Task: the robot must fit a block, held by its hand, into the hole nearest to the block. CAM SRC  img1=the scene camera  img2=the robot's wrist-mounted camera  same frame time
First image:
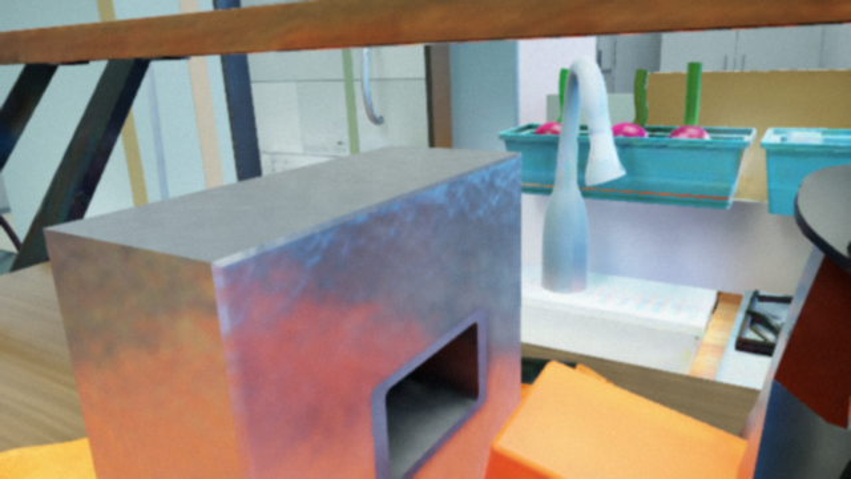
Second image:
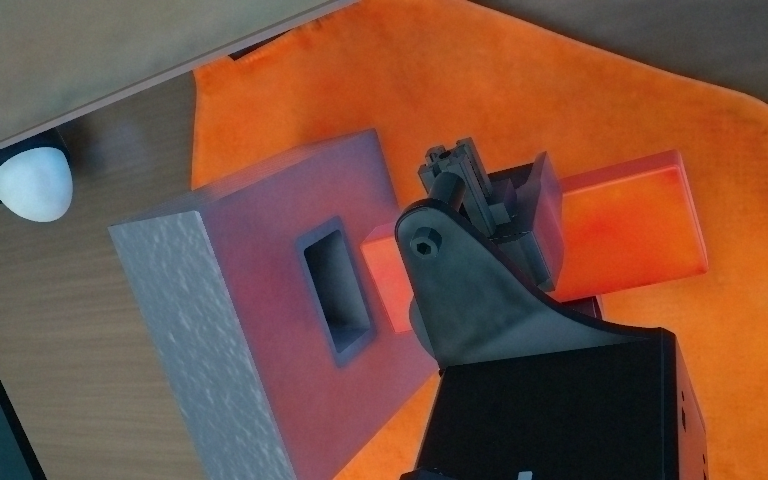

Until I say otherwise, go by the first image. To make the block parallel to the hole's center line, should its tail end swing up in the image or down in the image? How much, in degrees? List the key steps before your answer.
Leading end at x=515, y=426
10 mm back along its center line: x=567, y=451
If it were straight, that would be at x=567, y=442
The difference has a component of 9.2 px down in the image
At about 5.9 px/mm, that's 9.2 / 5.9 = 1.6 mm
Its tail end leans asin(1.6 / 10) = 9° that way, so its leading end points up in the image
=> 9 degrees up
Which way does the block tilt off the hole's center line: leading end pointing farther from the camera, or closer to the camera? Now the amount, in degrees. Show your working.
If it were straight, the block would be seen about 70° from end-on
It's seen about 80° from end-on
Its tail end leans 80 - 70 = 10° farther from the camera, so its leading end points closer to the camera
=> 10 degrees closer
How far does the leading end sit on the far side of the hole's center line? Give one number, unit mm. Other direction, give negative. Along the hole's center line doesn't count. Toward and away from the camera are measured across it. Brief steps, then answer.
The first image: leading end at x=515, y=426, hole at x=438, y=396
The second image: leading end at x=383, y=280, hole at x=338, y=290
Let g be the gap along the axis, d the offset away from the first image's camera, and s the offset downward in the first image
s ≈ 1.4 mm
In the first image it looks 15.0 mm out along the axis: 0.89 g + 0.46 d = 15.0
In the second image it looks -1.7 mm across the axis (down is positive): -0.97 d + 0.24 s = -1.7
Solving: g = 15.8 mm, d = 2.1 mm
=> 2.1
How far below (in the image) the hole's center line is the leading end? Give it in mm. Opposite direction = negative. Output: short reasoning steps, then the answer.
Leading end at x=515, y=426, hole at x=438, y=396
Gap along the axis ≈ 15.7 mm
Pushed straight in, it lands at x=440, y=404
Its miss has a component of 7.5 px down in the image
Scale that way ≈ 5.3 px/mm
Offset = 7.5 / 5.3 = 1.4 mm
=> 1.4
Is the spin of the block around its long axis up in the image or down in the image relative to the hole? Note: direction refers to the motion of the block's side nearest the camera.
Down
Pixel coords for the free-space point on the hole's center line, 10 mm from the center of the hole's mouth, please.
x=484, y=409
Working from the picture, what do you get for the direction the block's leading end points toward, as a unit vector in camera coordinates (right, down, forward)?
[-0.86, -0.31, 0.40]
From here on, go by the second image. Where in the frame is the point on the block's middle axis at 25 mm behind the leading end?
x=463, y=262
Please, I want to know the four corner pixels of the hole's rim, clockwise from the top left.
x=302, y=250, x=339, y=227, x=371, y=327, x=337, y=355
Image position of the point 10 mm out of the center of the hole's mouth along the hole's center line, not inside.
x=364, y=288
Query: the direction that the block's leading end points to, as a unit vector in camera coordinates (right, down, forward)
[-0.89, 0.22, 0.41]
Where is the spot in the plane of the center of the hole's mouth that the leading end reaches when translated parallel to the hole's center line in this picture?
x=342, y=284
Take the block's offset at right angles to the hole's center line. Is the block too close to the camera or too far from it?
Too far
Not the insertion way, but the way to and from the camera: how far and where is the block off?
1.9 mm too far from the camera
